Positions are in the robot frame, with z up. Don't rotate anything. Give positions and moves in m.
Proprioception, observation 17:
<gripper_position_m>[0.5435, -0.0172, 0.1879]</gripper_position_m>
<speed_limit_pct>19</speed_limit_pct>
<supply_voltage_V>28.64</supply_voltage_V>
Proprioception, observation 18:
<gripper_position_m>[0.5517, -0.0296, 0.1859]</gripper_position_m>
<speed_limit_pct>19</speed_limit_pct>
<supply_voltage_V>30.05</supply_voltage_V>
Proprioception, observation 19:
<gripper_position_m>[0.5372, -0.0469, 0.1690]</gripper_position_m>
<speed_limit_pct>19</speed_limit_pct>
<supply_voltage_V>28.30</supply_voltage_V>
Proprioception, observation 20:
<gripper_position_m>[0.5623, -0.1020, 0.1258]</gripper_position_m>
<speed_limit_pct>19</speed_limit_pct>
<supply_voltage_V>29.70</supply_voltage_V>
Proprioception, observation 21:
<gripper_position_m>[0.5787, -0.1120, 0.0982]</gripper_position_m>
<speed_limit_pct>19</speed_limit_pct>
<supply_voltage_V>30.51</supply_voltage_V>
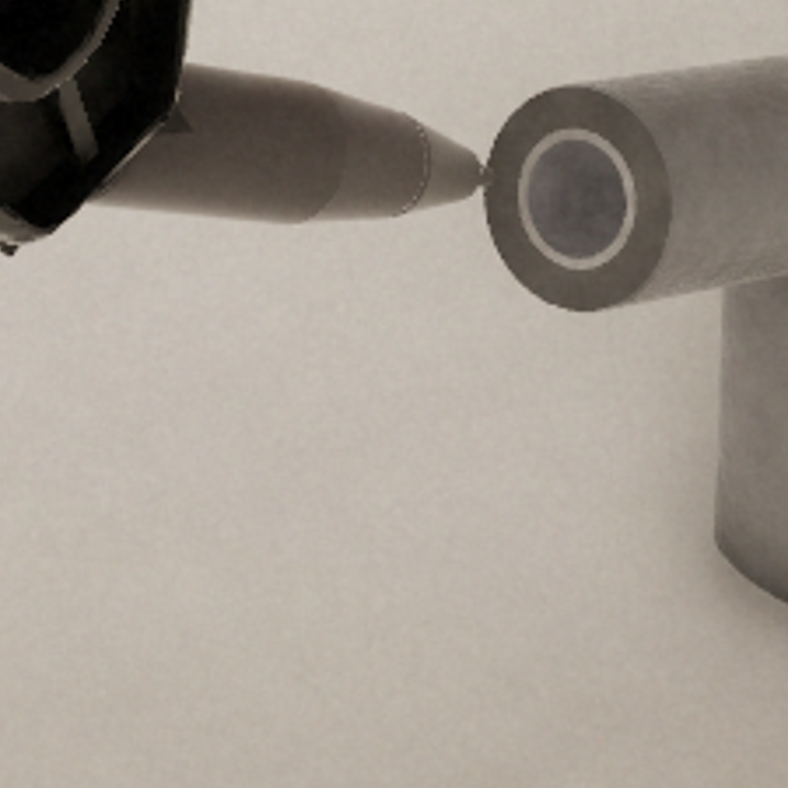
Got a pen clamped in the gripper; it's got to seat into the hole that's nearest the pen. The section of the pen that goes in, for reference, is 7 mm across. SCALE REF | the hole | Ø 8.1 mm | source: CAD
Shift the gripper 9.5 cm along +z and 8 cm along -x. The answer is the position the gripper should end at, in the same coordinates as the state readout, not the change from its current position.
[0.4987, -0.1120, 0.1932]
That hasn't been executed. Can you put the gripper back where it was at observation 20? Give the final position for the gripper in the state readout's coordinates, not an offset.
[0.5623, -0.1020, 0.1258]
